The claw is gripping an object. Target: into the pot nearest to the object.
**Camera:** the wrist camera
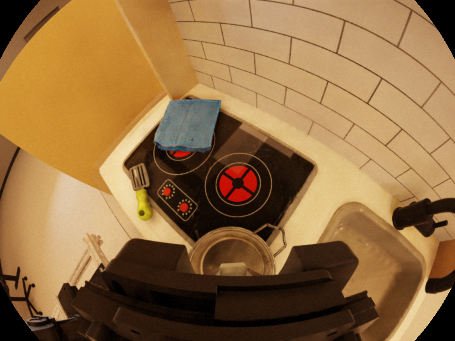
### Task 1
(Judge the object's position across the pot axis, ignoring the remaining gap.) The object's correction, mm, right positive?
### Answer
-6.6 mm
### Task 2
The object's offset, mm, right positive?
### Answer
6.6 mm
